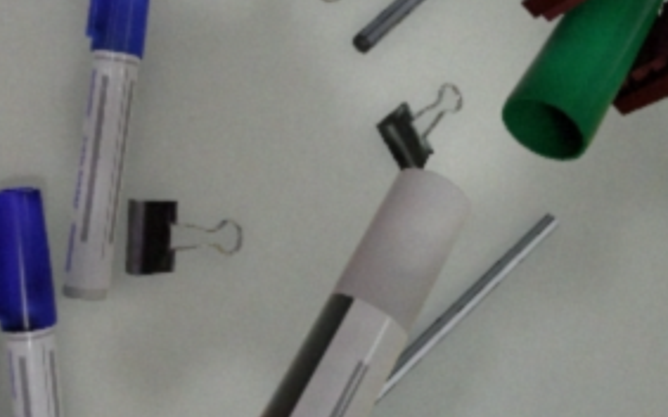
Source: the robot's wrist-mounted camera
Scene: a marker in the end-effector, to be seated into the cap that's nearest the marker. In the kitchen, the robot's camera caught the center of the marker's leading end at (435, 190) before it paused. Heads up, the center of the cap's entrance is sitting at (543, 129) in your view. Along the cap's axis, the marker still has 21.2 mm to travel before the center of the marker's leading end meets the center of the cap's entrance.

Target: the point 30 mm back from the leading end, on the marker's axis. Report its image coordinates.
(348, 352)
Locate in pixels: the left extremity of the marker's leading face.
(398, 171)
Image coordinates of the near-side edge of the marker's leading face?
(444, 174)
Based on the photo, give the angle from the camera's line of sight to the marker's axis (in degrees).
65 degrees
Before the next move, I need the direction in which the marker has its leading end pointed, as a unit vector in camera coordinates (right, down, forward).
[0.46, -0.79, 0.40]
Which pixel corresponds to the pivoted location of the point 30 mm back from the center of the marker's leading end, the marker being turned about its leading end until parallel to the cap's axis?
(337, 344)
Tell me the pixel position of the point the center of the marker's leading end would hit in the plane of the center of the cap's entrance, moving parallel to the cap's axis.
(494, 98)
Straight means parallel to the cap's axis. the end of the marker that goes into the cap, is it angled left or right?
left
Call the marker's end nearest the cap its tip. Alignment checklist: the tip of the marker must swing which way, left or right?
right
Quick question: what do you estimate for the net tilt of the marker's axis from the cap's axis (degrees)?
4 degrees
